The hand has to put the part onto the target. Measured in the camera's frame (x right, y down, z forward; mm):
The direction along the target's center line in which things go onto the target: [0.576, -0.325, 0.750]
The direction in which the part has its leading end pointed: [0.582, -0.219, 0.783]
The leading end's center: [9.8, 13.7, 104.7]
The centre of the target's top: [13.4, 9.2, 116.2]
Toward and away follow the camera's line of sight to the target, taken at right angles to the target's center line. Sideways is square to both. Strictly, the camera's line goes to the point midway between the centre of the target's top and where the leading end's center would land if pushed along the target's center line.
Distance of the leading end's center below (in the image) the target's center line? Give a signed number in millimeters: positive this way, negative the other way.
2.8

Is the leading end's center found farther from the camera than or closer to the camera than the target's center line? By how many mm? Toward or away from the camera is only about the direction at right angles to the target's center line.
3.0 mm closer

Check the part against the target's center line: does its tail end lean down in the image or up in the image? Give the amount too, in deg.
5° up

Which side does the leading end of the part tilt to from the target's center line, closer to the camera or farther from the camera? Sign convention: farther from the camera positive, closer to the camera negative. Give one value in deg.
4
